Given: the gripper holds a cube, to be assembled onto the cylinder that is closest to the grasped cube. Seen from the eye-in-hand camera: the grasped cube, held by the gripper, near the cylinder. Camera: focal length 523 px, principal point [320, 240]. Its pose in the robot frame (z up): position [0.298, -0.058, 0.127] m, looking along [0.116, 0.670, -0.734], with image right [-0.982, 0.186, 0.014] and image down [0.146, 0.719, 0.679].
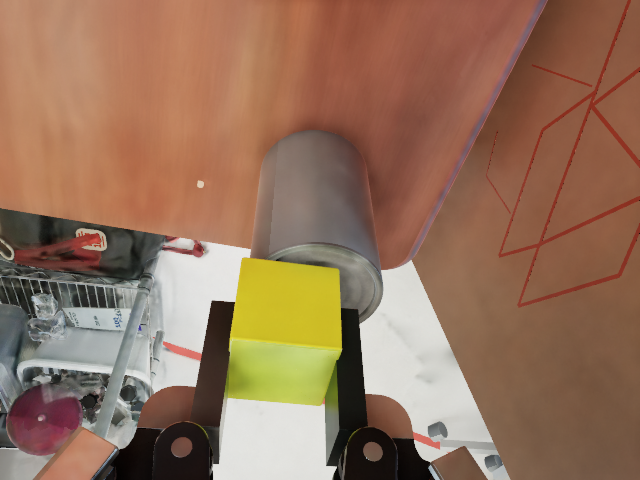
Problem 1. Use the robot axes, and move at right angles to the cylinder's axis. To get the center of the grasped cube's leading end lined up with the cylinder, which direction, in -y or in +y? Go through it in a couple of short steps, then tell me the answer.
Move right ≈ 9.4 mm, along [-0.97, 0.22, 0.00]
Move away from the camera ≈ 0.7 mm, along [0.22, 0.97, 0.00]
y: 9.4 × 0.22 + 0.7 × 0.97 = 2.7 mm
So: +y

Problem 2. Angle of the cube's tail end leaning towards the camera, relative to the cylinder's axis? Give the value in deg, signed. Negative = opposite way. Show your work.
If it were straight, the cube would be seen about 49° from end-on
It's seen about 51° from end-on
Its tail end leans 51 - 49 = 2° away from the camera, so its leading end points towards the camera
So: -2

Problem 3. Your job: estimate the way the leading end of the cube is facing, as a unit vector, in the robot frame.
[-0.02, -0.03, -1.00]

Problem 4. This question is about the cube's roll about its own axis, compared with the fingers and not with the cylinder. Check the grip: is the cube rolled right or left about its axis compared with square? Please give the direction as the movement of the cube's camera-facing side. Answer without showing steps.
Right

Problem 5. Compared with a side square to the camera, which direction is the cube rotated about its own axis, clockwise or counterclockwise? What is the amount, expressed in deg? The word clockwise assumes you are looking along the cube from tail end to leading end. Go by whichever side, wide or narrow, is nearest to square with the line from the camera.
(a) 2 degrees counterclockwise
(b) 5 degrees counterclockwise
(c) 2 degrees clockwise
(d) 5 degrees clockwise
d

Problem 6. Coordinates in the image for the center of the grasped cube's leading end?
[284, 294]

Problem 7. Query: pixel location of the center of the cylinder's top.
[314, 292]

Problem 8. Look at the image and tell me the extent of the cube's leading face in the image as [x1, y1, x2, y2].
[235, 255, 339, 327]

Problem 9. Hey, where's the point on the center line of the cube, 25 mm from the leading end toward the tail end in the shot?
[280, 364]

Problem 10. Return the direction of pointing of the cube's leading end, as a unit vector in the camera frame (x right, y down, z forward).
[0.00, -0.70, 0.71]

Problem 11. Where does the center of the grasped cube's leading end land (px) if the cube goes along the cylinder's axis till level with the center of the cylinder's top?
[284, 290]
